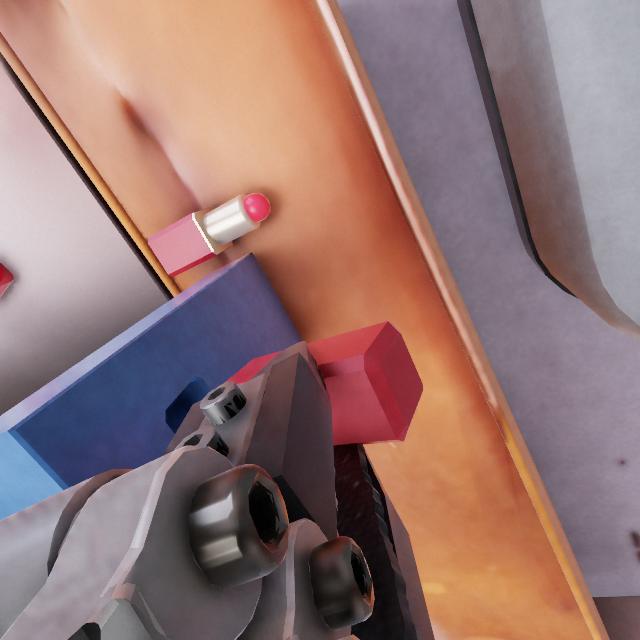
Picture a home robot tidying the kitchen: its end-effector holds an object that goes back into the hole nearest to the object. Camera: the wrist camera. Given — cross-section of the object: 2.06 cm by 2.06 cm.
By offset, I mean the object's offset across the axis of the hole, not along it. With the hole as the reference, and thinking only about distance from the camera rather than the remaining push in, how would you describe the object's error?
Closer to the camera than the target
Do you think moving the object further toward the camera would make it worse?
Yes
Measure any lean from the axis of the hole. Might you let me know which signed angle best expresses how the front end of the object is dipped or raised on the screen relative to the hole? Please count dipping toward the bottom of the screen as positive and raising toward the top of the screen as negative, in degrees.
-5.1°
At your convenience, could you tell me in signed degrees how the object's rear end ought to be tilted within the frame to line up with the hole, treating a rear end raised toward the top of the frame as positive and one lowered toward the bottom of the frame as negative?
+5.1°
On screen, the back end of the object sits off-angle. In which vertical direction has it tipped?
Down
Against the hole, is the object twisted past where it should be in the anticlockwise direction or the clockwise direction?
clockwise
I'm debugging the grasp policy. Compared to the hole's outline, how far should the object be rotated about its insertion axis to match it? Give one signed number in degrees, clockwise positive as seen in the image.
-6.5°
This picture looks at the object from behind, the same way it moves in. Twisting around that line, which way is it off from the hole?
Clockwise.
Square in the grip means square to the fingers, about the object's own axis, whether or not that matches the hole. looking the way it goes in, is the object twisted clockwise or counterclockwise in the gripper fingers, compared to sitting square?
clockwise
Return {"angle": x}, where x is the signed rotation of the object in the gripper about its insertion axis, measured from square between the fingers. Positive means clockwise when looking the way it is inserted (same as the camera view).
{"angle": 6.8}
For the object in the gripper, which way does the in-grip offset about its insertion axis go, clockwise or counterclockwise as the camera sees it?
clockwise
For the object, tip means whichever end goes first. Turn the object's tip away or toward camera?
toward
